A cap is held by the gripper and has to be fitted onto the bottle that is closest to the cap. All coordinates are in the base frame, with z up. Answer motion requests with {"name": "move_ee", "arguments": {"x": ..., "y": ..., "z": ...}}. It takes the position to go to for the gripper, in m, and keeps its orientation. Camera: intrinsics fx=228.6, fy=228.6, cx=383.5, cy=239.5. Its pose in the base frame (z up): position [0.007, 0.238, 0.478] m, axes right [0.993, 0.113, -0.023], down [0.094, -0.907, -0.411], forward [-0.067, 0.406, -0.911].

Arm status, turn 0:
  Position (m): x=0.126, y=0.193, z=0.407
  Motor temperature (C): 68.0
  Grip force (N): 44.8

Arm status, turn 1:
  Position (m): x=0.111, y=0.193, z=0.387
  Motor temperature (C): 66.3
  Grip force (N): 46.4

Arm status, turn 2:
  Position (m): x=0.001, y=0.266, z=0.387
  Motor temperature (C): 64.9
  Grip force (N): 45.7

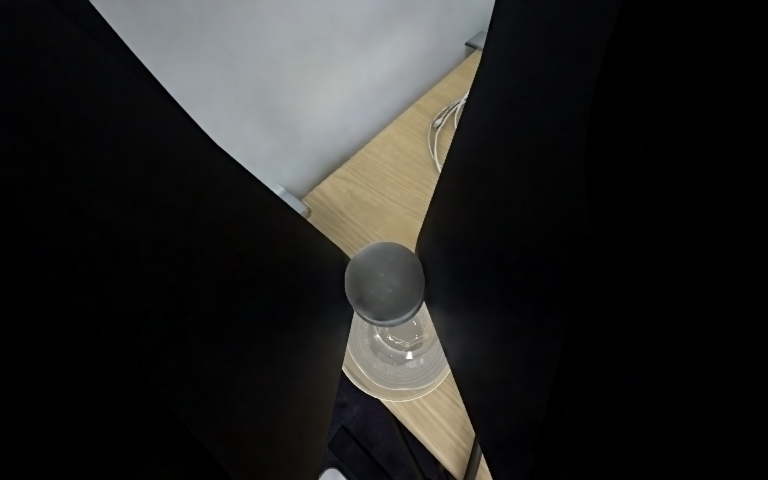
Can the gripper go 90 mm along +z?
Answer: {"name": "move_ee", "arguments": {"x": 0.001, "y": 0.266, "z": 0.477}}

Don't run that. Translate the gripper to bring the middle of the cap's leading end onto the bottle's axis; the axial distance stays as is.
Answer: {"name": "move_ee", "arguments": {"x": 0.010, "y": 0.257, "z": 0.387}}
